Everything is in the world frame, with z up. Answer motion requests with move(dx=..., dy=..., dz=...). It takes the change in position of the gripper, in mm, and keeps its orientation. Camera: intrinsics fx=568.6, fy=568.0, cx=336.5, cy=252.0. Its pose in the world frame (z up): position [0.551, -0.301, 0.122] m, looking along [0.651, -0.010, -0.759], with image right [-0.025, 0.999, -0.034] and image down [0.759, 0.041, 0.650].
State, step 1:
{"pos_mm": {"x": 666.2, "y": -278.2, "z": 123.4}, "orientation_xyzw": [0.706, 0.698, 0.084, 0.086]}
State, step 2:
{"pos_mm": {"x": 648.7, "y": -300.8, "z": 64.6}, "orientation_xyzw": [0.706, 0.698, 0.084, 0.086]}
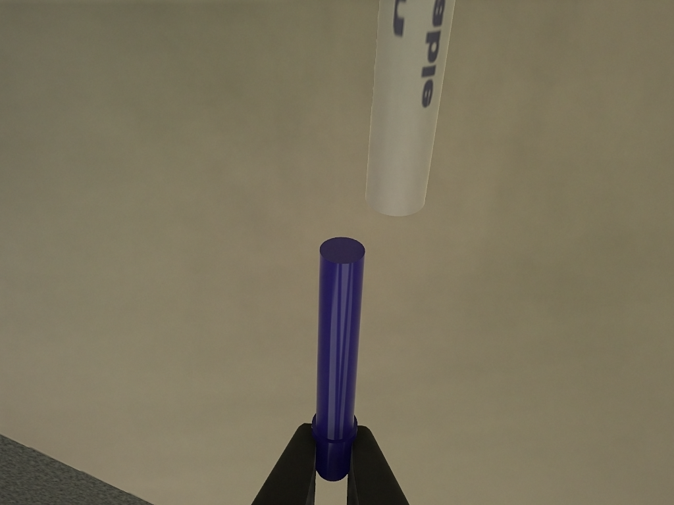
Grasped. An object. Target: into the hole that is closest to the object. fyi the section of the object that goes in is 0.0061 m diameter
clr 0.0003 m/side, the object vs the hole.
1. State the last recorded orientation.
[0.706, 0.698, 0.084, 0.086]

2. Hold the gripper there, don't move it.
move(dx=0.0, dy=0.0, dz=0.0)
